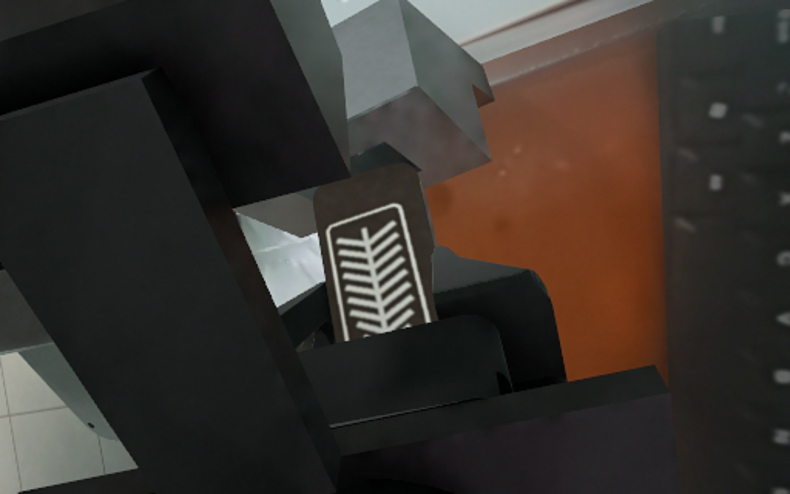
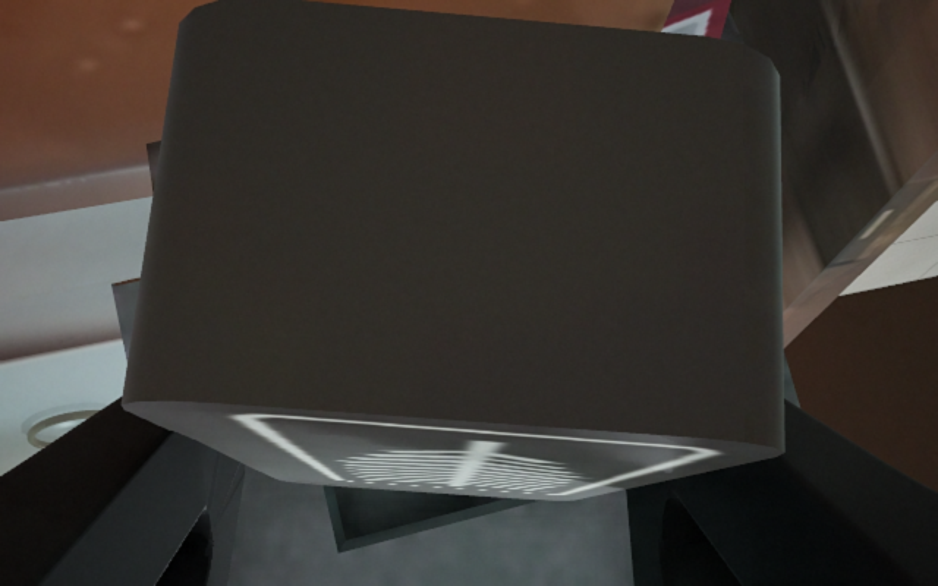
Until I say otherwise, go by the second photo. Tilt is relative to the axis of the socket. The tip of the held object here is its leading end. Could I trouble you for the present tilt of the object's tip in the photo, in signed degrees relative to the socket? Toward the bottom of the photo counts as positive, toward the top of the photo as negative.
+6°
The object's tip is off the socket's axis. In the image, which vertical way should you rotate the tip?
Up
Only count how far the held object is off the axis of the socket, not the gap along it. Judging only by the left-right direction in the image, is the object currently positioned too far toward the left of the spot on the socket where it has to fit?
Yes
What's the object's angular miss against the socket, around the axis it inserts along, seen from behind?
18 degrees clockwise
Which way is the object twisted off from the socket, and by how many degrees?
Clockwise, 18°
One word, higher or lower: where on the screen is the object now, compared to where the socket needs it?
higher
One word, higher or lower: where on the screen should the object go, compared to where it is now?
lower
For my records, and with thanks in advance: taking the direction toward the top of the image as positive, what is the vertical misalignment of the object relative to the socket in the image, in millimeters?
+1.1 mm
